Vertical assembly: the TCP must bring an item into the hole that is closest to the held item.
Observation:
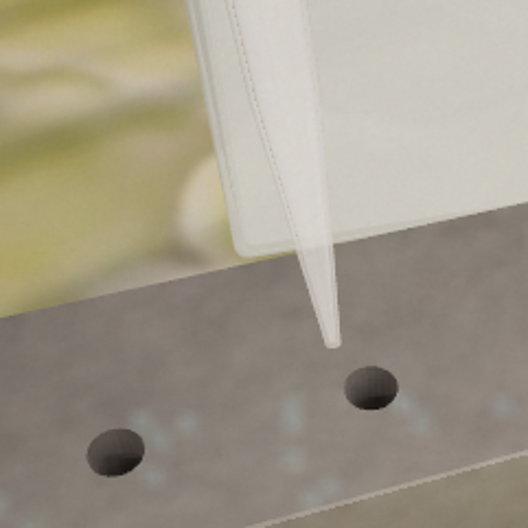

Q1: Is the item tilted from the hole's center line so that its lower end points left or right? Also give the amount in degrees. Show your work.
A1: Lower end at (333, 344)
30 mm back along its center line: (294, 142)
If it were straight, that would be at (322, 182)
The difference has a component of 28.0 px left
At about 8.62 px/mm, that's 28.0 / 8.62 = 3.2 mm
Its rear end leans asin(3.2 / 30) = 6° that way, so its lower end points right
Answer: right, 6°
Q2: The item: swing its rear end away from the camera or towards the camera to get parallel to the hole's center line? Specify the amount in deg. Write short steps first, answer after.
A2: Lower end at (333, 344)
30 mm back along its center line: (294, 142)
If it were straight, that would be at (322, 182)
The difference has a component of 48.9 px away from the camera
At about 5.9 px/mm, that's 48.9 / 5.9 = 8.3 mm
Its rear end leans asin(8.3 / 30) = 16° that way, so its lower end points towards the camera
Answer: towards, 16°
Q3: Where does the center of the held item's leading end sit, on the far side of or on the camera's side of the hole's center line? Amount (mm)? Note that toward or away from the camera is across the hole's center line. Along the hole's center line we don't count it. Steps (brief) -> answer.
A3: Lower end at (333, 344), hole at (370, 388)
Gap along the axis ≈ 0.3 mm
Pushed straight in, it lands at (333, 345)
Its miss has a component of 44.1 px away from the camera
Scale that way ≈ 6.0 px/mm
Offset = 44.1 / 6.0 = 7.4 mm
Answer: far side, 7.4 mm
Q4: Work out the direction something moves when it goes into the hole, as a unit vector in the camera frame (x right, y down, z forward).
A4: [-0.04, 0.62, 0.78]
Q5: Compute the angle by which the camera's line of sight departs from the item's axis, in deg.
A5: 55°
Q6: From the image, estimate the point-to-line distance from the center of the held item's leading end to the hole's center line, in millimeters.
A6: 8.7 mm
